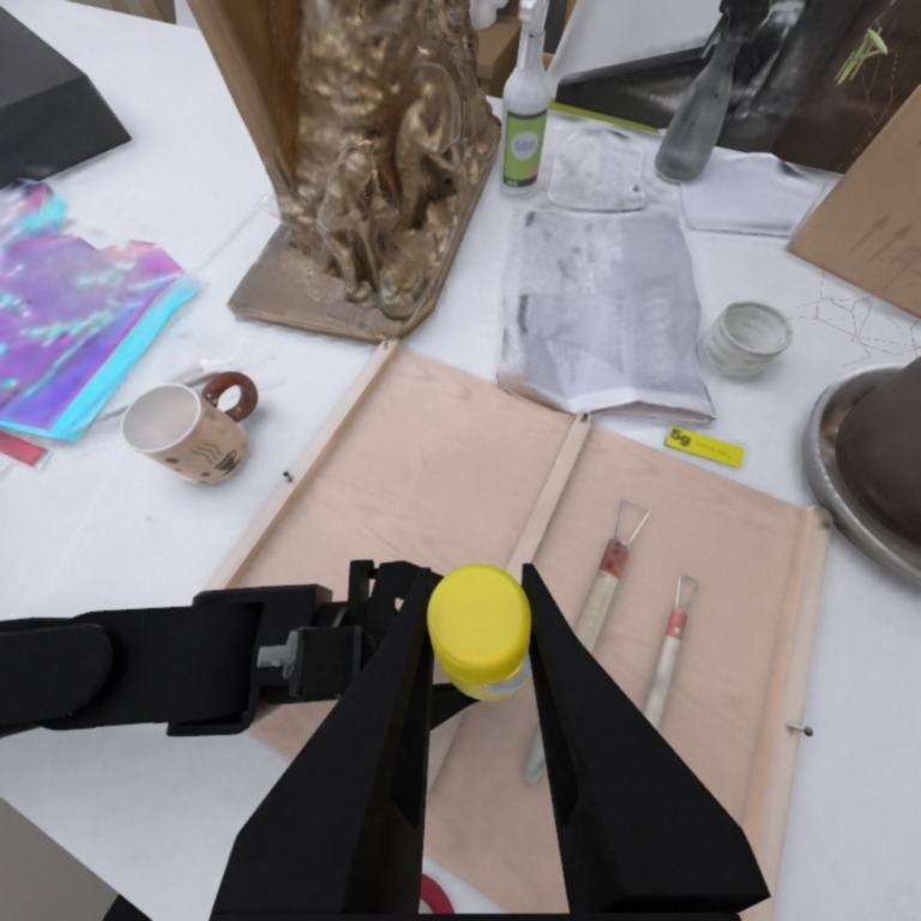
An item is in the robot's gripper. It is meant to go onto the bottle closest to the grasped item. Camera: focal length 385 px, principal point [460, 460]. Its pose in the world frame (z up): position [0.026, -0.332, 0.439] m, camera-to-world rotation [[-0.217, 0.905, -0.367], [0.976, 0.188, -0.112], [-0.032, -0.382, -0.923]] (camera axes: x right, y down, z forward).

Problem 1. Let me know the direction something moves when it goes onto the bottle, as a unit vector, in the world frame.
[0.00, 0.00, -1.00]

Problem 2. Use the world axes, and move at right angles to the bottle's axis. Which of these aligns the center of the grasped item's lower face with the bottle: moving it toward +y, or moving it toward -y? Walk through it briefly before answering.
Move to the right ≈ 7.6 mm, along [-0.22, 0.98, 0.00]
Move toward the bottom of the picture ≈ 8.5 mm, along [0.98, 0.22, 0.00]
y: 7.6 × 0.98 + 8.5 × 0.22 = 9.3 mm
Final answer: +y

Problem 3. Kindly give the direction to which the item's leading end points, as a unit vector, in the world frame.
[0.29, 0.10, -0.95]

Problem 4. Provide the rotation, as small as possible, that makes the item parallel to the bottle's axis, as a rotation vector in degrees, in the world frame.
[-6, 17, 0]

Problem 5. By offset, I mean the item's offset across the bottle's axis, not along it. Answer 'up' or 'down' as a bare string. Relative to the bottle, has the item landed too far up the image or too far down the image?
up

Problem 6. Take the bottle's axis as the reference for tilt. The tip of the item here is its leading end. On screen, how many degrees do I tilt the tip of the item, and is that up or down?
18°, up

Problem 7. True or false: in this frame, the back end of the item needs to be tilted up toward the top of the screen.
False
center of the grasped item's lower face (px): [480, 630]
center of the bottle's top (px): [499, 653]
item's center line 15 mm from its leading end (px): [478, 613]
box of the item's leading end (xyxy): [431, 582, 529, 685]
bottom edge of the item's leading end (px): [480, 685]
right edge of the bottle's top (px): [534, 653]
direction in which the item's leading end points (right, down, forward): [0.07, 0.65, 0.76]
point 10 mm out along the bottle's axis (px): [501, 655]

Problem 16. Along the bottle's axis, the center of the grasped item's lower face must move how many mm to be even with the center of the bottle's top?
Hard to tell from nearly end-on: roughly 20 to 37 mm. A look from the side would settle it.
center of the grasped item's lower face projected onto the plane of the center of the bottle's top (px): [479, 628]
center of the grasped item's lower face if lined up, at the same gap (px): [505, 660]
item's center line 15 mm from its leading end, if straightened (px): [480, 631]
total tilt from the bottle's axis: 18°
